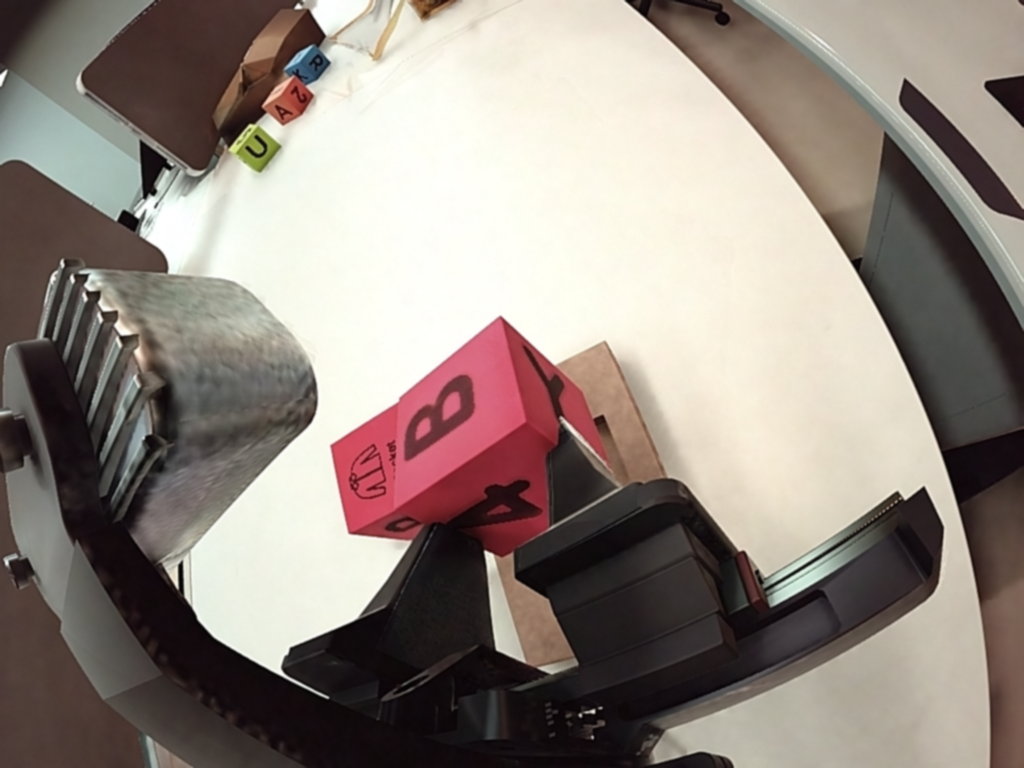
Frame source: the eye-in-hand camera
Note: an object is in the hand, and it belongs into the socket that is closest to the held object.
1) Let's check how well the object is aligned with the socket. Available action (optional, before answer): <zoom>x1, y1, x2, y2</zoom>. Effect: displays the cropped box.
<zoom>350, 280, 690, 620</zoom>
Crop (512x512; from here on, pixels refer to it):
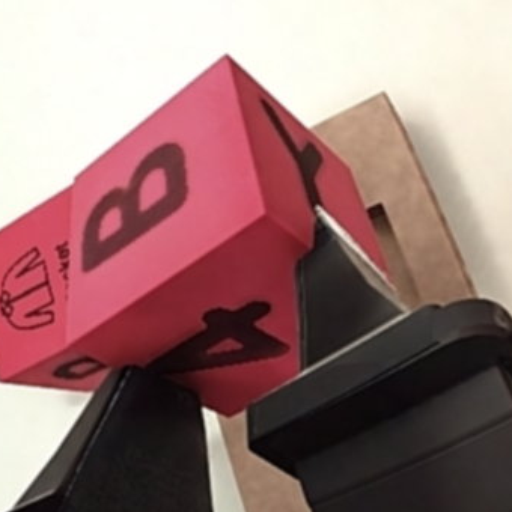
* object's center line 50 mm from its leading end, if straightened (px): [197, 247]
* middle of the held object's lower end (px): [293, 290]

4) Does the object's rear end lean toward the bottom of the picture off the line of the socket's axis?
no

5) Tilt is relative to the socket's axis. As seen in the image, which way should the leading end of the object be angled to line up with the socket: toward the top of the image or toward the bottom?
top

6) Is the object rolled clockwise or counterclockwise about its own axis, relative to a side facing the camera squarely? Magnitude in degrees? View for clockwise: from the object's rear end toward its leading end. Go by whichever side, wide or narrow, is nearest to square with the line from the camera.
clockwise, 33°
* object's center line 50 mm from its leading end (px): [148, 191]

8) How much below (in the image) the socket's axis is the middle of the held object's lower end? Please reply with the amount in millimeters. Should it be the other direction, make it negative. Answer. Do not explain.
-5

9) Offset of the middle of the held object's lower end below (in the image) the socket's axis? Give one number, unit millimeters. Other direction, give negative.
-5
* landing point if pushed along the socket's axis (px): [335, 308]

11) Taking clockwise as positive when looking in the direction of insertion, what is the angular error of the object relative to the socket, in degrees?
-4°

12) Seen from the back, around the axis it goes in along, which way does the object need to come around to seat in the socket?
Clockwise
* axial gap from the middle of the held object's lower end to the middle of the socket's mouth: 35 mm

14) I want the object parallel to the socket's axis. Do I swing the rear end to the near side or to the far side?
near side

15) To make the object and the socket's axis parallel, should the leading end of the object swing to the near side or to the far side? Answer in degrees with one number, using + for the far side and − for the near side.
22
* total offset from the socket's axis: 5 mm
